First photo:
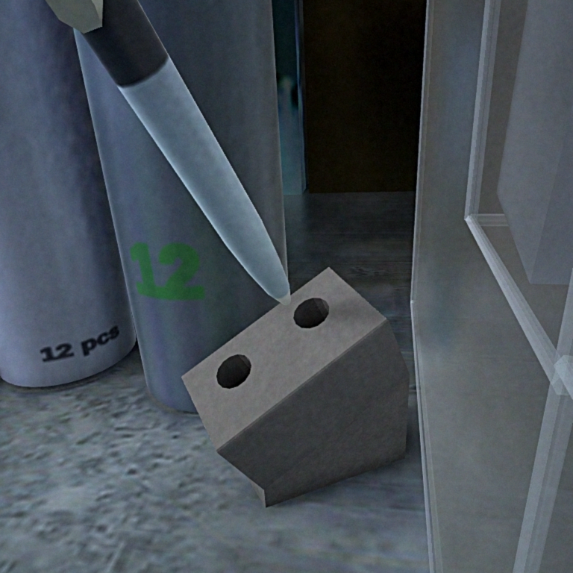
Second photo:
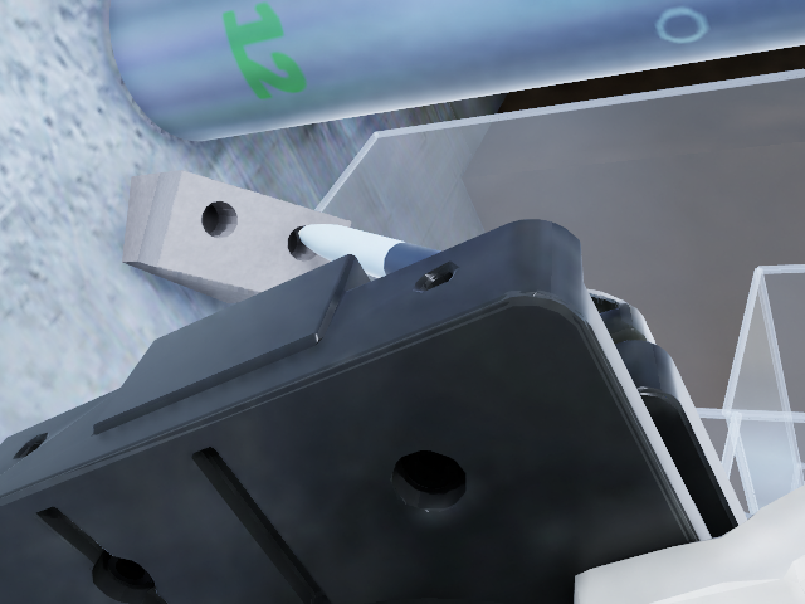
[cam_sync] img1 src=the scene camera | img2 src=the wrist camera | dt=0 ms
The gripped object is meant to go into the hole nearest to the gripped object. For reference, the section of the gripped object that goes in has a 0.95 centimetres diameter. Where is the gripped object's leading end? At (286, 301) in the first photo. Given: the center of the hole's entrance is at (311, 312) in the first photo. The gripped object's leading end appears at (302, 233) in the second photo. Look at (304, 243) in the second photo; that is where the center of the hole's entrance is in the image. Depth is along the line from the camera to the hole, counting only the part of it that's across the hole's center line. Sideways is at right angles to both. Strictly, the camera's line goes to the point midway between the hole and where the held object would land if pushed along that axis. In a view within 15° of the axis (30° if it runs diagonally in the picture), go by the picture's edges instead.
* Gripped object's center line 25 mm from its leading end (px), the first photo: (252, 245)
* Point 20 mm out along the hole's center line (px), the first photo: (285, 269)
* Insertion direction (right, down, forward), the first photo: [0.37, 0.62, 0.69]
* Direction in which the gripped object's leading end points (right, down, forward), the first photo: [0.35, 0.58, 0.74]
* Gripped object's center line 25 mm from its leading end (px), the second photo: (331, 241)
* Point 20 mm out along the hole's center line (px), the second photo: (327, 246)
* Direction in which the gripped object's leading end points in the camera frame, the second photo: [-0.43, -0.17, 0.89]
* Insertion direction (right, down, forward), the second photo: [-0.46, -0.10, 0.88]
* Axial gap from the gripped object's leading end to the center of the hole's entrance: 0.74 cm
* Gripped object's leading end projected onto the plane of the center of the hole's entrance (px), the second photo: (294, 232)
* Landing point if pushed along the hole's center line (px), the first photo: (295, 316)
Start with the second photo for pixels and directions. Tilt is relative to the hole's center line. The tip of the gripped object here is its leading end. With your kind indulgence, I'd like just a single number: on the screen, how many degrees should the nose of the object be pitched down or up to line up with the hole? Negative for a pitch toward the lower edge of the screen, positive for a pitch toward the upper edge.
-4°
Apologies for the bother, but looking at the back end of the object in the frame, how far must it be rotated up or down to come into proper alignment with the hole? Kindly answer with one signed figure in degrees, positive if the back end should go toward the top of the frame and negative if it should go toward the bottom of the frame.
+4°
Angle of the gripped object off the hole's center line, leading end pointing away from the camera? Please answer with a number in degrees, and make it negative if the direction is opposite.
1
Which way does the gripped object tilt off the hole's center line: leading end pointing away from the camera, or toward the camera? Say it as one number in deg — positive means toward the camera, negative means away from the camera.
-1
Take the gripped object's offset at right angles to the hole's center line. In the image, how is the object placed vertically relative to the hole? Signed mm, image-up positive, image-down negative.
+3.2 mm
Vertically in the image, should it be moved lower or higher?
Lower
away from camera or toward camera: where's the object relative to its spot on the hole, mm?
toward camera, 3.7 mm
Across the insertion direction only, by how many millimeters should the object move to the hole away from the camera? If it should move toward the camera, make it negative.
+3.7 mm
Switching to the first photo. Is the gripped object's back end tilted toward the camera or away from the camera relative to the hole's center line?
Toward
